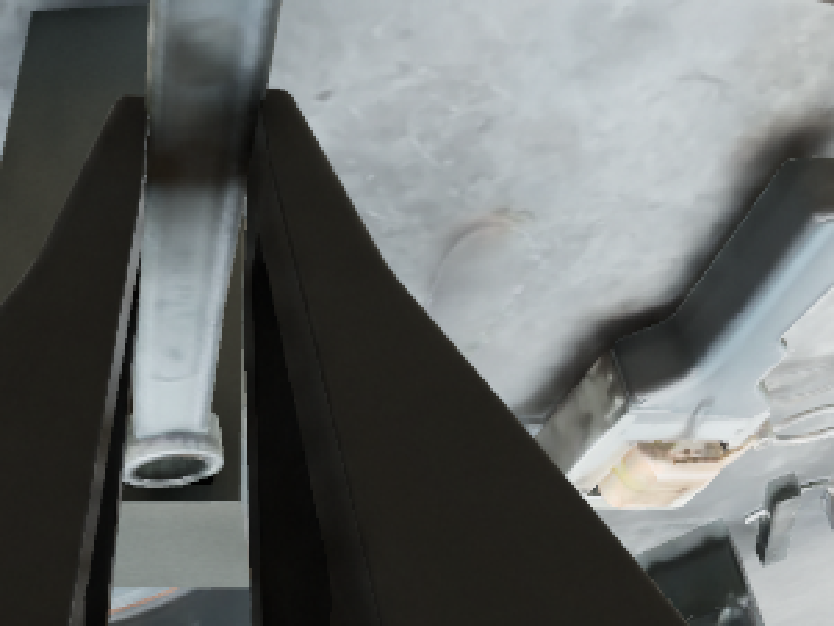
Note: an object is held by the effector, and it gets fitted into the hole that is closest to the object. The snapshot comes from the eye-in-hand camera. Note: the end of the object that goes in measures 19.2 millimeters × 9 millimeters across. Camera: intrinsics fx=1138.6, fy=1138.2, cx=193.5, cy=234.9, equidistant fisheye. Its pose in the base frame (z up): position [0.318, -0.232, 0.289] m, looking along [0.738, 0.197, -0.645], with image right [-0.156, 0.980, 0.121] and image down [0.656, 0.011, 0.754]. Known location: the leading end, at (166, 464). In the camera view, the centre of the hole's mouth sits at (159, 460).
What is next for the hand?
Swing the object's back end 6° left and 11° to the far side, pivoting on its leading end. Turn it 9° clockwise, as seen from its back end. Shift the object 0.11 cm left and 0.35 cm to the far side. Then guide it straight in.
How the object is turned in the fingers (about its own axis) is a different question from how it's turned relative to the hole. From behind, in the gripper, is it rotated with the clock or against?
against
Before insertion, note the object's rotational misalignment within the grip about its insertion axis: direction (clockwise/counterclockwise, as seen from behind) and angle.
Counterclockwise, 8°
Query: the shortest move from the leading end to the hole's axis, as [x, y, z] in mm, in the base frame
[0.3, -1.3, -3.4]
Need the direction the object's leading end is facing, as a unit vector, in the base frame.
[0.98, 0.12, -0.19]
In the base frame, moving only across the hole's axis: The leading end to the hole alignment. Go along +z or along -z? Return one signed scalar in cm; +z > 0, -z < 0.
-0.34
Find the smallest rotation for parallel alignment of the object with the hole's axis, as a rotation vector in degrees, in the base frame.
[3, -11, 7]
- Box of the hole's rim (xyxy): [102, 435, 215, 485]
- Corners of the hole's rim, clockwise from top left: (107, 436), (215, 435), (213, 484), (102, 485)
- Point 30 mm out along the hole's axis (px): (140, 376)
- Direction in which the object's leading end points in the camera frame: [-0.06, 0.50, 0.86]
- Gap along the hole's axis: 0.42 cm
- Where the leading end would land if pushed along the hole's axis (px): (168, 474)
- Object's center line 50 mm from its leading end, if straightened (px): (132, 306)
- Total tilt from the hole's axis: 13°
